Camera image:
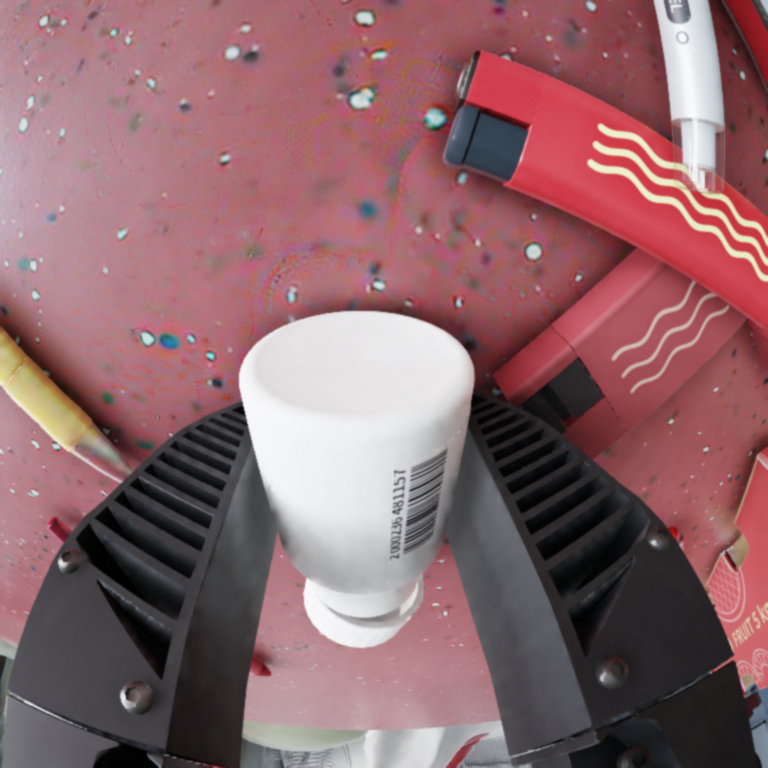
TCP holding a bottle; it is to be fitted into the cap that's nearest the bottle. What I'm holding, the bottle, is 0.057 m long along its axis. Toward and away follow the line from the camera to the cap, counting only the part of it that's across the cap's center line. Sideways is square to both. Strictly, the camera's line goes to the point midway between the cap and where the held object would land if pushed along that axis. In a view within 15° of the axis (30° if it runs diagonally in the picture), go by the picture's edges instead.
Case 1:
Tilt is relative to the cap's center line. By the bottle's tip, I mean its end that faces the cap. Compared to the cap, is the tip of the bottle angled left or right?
Right.
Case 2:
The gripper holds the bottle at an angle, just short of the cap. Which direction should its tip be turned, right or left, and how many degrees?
Left, 14 degrees
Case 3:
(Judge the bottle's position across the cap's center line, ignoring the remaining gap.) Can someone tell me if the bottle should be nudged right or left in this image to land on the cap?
It should be nudged right.
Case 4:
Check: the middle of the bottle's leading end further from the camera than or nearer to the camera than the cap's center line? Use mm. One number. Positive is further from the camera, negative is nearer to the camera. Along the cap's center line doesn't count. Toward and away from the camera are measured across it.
-3.3
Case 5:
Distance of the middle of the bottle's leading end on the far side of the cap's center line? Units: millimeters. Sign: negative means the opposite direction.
-3.3
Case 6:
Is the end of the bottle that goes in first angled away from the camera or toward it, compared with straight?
away
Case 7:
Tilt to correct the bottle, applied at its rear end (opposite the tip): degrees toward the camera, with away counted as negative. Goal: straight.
-7°
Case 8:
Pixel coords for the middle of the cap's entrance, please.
x=369, y=576
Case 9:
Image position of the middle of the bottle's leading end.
x=364, y=568
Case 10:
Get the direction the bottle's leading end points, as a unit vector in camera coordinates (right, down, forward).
[-0.01, 0.84, 0.54]
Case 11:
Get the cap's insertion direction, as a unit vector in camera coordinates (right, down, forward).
[-0.28, 0.82, 0.49]
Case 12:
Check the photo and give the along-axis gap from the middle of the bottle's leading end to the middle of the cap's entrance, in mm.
6.9
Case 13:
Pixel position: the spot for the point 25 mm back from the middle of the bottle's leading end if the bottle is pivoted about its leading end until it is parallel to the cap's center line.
x=395, y=503
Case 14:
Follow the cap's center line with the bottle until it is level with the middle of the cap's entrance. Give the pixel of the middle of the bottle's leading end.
x=357, y=582
